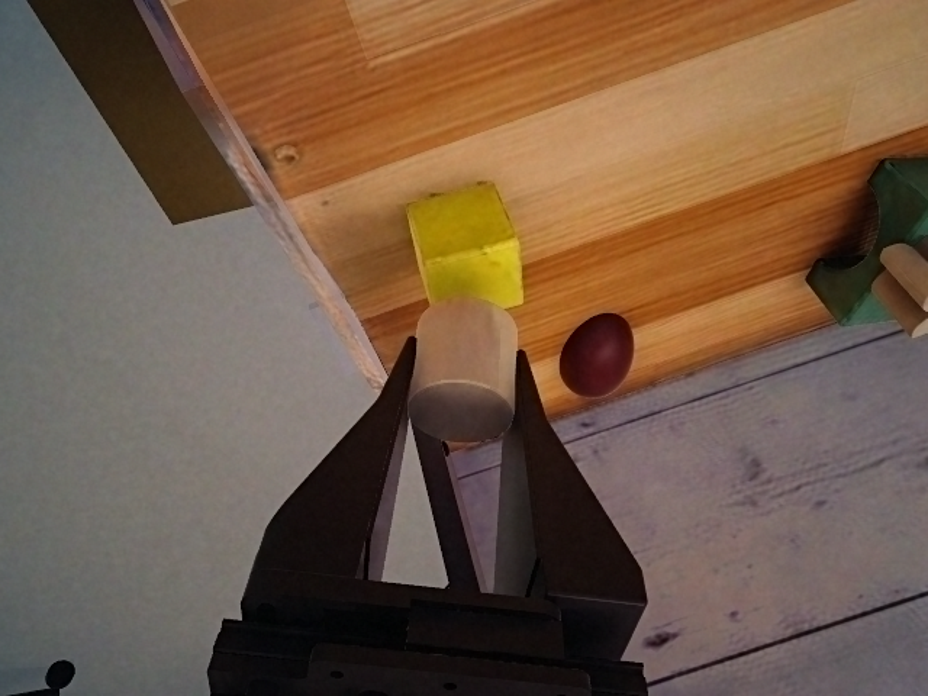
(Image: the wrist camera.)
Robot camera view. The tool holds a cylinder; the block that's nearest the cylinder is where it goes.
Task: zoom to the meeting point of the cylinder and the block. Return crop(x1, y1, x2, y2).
crop(320, 140, 610, 430)
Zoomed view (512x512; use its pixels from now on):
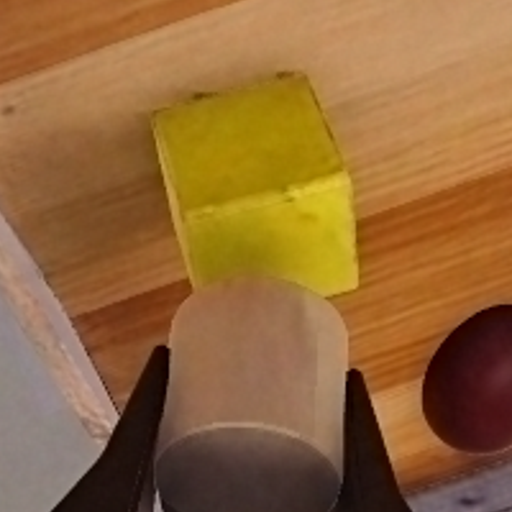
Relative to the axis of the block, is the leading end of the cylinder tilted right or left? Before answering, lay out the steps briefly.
Leading end at (259, 333)
20 mm back along its center line: (251, 431)
If it were straight, that would be at (291, 428)
The difference has a component of 38.3 px left
At about 6.5 px/mm, that's 38.3 / 6.5 = 5.9 mm
Its rear end leans asin(5.9 / 20) = 17° that way, so its leading end points right
So: Right
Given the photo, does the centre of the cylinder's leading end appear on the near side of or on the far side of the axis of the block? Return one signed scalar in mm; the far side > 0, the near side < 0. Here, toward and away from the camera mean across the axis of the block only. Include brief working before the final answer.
Leading end at (259, 333), block at (275, 258)
Gap along the axis ≈ 16.4 mm
Pushed straight on, it lands at (236, 264)
Its miss has a component of 6.9 px to the near side
Scale that way ≈ 3.98 px/mm
Offset = 6.9 / 3.98 = 1.7 mm
So: -1.7
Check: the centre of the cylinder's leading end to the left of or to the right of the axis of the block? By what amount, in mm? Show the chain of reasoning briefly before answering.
Leading end at (259, 333), block at (275, 258)
Gap along the axis ≈ 16.4 mm
Pushed straight on, it lands at (236, 264)
Its miss has a component of 38.9 px left
Scale that way ≈ 5.81 px/mm
Offset = 38.9 / 5.81 = 6.7 mm
So: 6.7 mm left
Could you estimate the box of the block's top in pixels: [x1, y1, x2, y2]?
[180, 177, 361, 331]
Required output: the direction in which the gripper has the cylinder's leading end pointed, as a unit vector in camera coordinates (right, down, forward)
[0.07, -0.76, 0.64]
